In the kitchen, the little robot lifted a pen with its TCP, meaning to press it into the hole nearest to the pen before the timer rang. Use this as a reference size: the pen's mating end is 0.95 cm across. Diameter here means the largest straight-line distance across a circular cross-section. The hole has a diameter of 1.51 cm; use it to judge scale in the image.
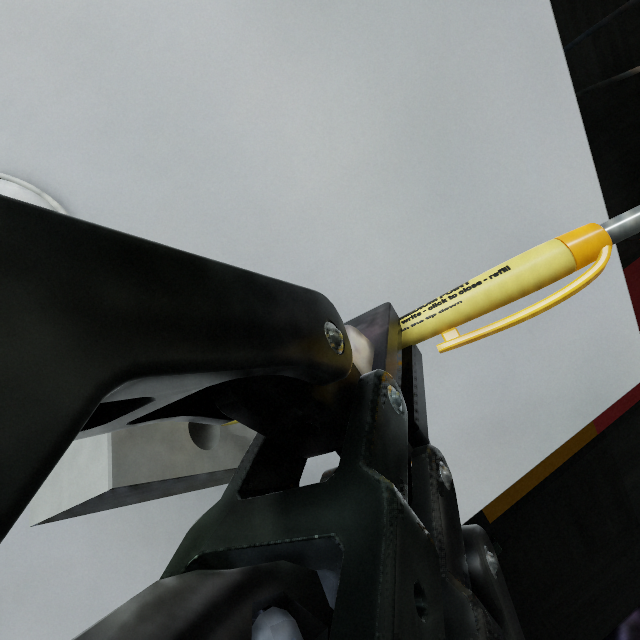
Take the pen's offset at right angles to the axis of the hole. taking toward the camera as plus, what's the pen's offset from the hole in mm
-4 mm
